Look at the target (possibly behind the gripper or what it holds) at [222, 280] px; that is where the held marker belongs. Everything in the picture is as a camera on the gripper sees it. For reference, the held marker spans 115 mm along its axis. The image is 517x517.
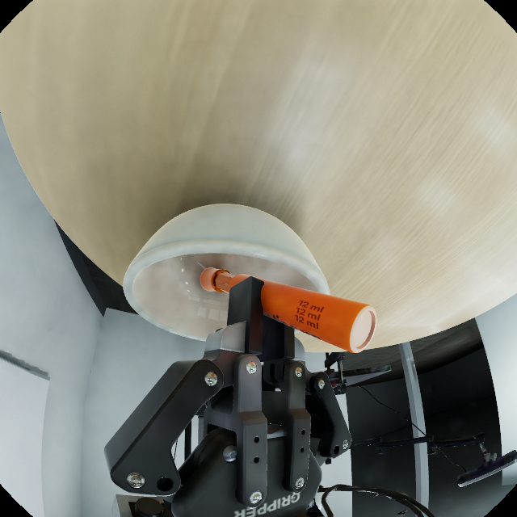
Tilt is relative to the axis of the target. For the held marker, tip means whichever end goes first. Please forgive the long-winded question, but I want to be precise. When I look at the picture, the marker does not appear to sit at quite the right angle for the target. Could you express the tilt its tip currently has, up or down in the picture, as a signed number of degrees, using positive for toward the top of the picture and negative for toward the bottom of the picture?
+6°
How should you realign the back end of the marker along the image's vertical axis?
Tilt it up
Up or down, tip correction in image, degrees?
Down 6°
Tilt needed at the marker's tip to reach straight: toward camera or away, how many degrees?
Away, 3°
